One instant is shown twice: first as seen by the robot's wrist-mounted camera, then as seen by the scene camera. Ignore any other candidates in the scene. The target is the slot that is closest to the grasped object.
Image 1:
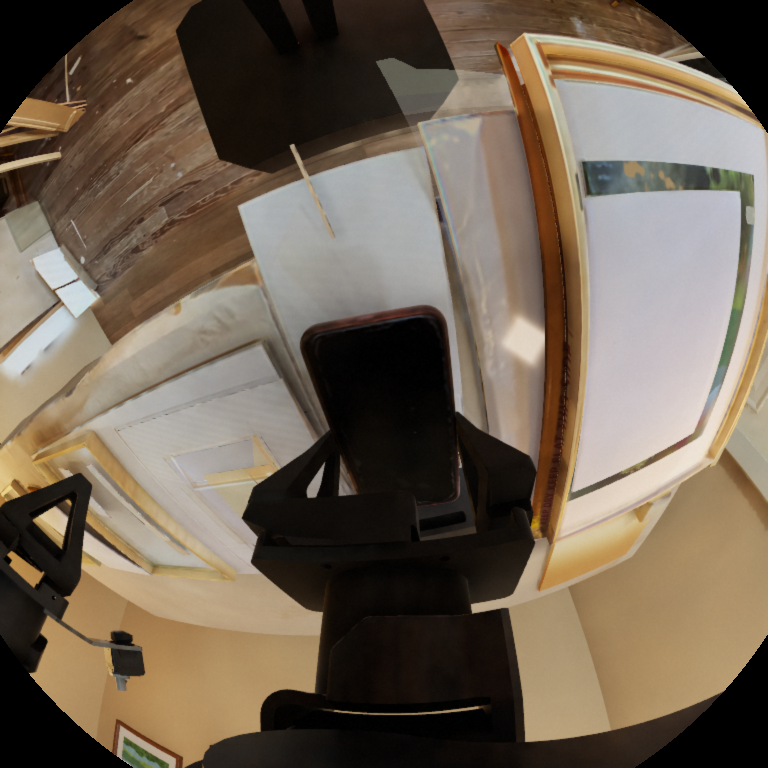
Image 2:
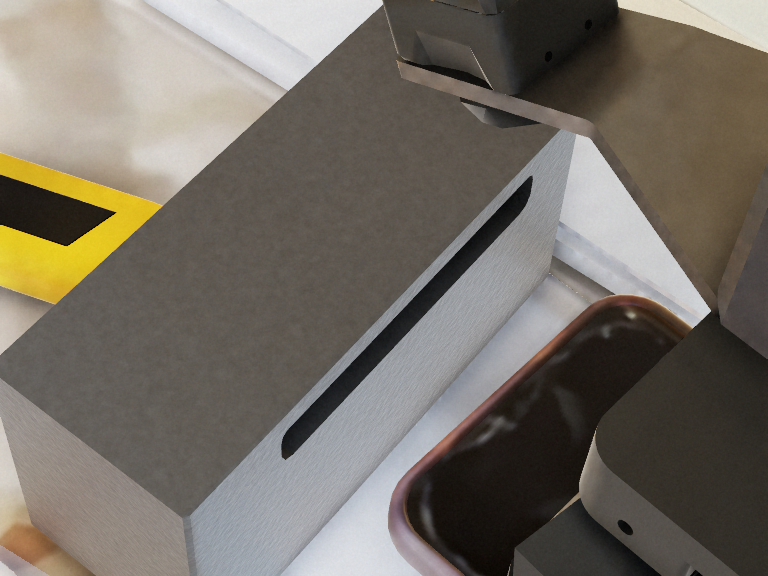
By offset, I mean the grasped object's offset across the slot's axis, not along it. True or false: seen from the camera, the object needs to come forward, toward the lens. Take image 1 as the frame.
True

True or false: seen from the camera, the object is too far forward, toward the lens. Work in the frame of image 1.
False

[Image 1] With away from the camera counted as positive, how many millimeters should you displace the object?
-8.7 mm

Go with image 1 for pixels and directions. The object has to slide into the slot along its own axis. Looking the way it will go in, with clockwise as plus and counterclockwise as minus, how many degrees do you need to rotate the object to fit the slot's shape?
-3°

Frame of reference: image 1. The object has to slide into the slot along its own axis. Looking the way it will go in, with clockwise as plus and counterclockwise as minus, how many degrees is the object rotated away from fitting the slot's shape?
+3°

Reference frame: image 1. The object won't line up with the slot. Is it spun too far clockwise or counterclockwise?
It's spun 3° too far clockwise.

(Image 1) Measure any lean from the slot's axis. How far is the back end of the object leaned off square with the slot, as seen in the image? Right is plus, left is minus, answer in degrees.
5°
